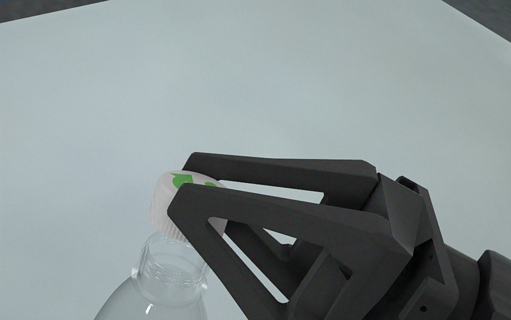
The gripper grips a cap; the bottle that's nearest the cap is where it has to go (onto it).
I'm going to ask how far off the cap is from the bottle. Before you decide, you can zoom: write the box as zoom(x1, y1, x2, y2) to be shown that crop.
zoom(100, 170, 230, 300)
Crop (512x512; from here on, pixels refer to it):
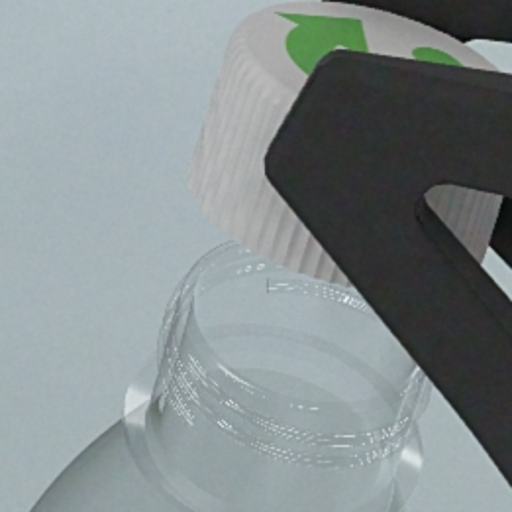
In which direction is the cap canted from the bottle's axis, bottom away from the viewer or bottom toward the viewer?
Toward
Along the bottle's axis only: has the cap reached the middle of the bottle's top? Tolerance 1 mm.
No
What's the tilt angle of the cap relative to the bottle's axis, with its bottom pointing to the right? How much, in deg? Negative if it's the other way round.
0
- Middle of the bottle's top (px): (309, 318)
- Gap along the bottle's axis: 14.2 mm
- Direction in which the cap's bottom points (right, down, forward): [-0.29, 0.89, 0.35]
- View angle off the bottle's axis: 49°
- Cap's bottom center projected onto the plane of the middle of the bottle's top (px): (306, 314)
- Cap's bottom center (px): (337, 212)
